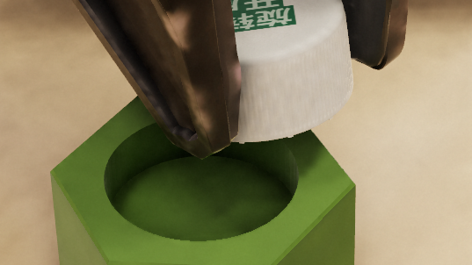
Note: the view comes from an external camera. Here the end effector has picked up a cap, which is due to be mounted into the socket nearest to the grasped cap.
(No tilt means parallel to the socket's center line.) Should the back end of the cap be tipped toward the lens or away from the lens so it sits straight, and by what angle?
Toward the lens, 7.1°

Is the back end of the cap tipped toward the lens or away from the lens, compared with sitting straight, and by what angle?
Away from the lens, 7.1°

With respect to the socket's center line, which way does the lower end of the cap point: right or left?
right

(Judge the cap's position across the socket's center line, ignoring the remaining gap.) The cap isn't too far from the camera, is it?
Yes, it is.

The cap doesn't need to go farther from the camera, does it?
No, it doesn't.
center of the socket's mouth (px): (200, 175)
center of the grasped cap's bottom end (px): (260, 93)
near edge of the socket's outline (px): (201, 241)
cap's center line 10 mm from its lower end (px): (253, 40)
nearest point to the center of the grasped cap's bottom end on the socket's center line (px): (198, 129)
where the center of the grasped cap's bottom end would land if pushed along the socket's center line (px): (261, 138)
